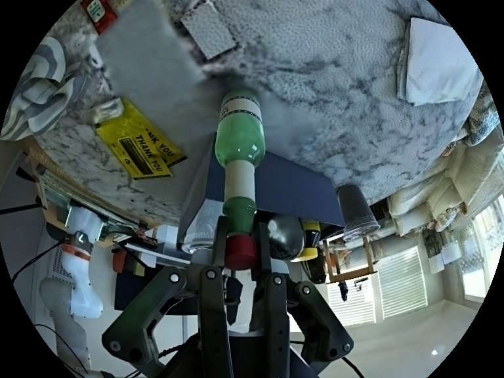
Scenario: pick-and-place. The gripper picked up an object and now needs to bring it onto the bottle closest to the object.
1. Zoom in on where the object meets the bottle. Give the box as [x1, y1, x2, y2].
[190, 200, 290, 300]
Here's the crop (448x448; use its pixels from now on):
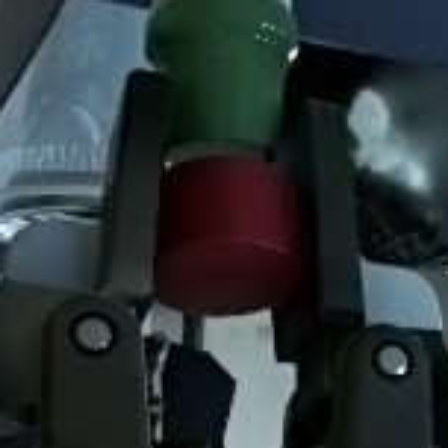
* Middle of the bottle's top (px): (221, 157)
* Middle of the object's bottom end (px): (220, 200)
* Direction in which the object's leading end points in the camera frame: [-0.05, -0.60, 0.80]
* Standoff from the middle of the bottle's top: 7 mm
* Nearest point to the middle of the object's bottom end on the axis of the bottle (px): (222, 199)
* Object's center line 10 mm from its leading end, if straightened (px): (221, 263)
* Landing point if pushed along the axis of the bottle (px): (219, 158)

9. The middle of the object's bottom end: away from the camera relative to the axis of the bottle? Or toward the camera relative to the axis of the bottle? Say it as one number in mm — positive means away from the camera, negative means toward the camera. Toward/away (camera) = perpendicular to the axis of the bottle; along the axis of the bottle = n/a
0

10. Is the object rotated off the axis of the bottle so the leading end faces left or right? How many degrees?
0°

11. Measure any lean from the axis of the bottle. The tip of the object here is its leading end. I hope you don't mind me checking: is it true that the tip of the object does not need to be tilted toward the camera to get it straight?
No

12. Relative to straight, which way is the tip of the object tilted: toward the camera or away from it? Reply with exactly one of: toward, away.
away
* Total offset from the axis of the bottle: 0 mm
